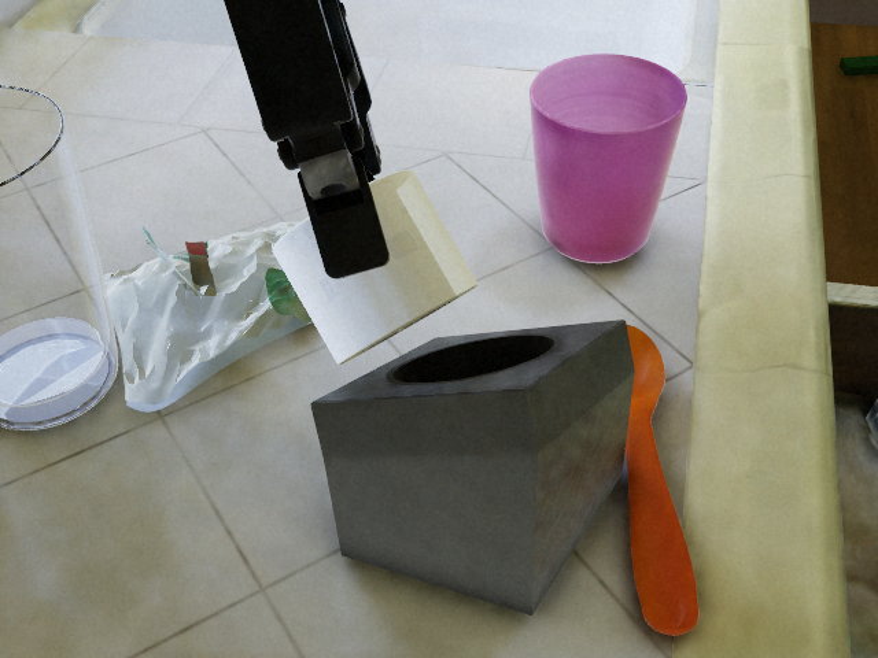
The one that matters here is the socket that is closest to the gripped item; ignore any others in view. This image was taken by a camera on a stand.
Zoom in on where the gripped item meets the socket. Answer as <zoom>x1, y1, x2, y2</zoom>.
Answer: <zoom>210, 80, 710, 580</zoom>
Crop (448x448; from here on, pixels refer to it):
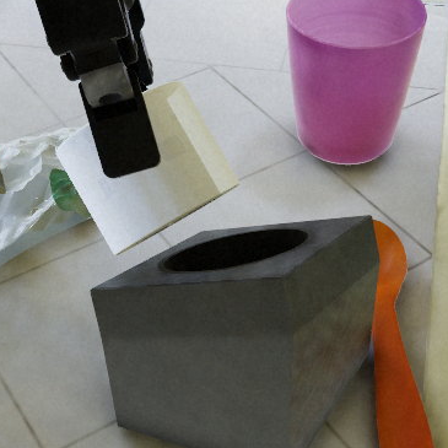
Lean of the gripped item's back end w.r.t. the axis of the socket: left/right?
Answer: Left
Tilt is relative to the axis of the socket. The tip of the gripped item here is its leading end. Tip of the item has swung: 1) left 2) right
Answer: 2
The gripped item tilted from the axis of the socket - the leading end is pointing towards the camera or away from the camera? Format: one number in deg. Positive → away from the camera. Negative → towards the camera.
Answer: -10
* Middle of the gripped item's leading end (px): (178, 220)
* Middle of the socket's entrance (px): (235, 249)
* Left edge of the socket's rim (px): (163, 264)
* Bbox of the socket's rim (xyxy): [164, 229, 307, 271]
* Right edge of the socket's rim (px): (308, 233)
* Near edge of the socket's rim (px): (241, 265)
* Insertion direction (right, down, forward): [0.21, 0.96, 0.17]
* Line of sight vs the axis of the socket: 78°
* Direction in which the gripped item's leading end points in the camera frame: [0.50, 0.87, 0.00]
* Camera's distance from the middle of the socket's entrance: 37.6 cm
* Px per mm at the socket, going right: 2.5
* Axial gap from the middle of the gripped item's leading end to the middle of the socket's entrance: 17 mm
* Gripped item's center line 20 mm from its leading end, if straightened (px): (167, 172)
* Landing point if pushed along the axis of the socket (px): (186, 259)
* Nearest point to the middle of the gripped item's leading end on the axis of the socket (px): (227, 209)
